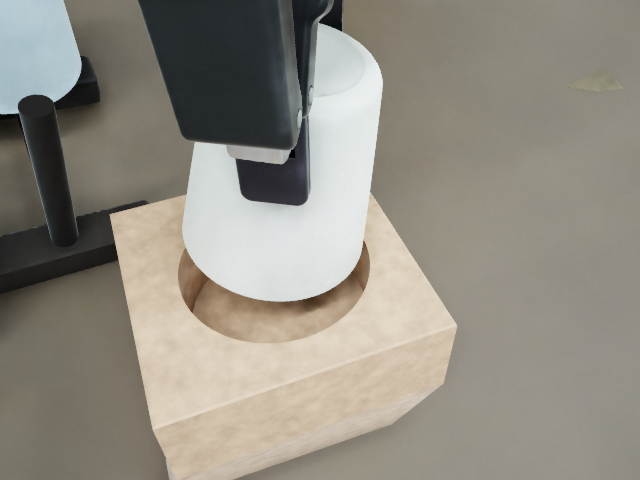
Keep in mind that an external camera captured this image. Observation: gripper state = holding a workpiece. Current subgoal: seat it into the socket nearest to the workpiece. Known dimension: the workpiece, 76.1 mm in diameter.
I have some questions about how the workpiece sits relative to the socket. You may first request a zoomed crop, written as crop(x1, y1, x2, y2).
crop(80, 80, 450, 450)
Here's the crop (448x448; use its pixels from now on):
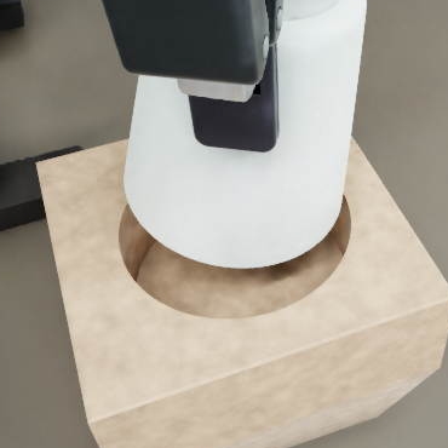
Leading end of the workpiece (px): (235, 180)
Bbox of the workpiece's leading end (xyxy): [124, 107, 341, 268]
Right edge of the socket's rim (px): (349, 208)
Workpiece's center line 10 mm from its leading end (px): (238, 160)
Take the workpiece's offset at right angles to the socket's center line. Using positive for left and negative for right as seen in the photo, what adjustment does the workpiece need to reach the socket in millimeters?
+1.6 mm
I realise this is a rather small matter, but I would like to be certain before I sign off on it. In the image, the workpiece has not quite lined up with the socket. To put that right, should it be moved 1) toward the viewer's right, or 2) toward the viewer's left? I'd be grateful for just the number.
2
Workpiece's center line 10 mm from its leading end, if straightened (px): (233, 159)
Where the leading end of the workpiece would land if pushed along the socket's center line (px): (236, 194)
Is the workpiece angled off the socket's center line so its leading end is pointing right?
No
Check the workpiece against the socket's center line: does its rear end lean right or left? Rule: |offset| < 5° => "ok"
Right
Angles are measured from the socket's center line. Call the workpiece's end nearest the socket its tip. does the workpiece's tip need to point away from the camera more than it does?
no
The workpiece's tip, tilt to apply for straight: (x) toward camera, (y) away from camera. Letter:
x
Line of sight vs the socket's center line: 42°
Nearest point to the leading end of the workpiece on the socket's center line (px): (233, 207)
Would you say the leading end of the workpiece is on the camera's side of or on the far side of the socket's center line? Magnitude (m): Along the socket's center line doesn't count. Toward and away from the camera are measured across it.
0.0128 m to the far side
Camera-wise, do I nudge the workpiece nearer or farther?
nearer
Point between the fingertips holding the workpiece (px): (262, 73)
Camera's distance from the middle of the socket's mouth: 25.7 cm
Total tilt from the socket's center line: 10°
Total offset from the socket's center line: 0.0129 m
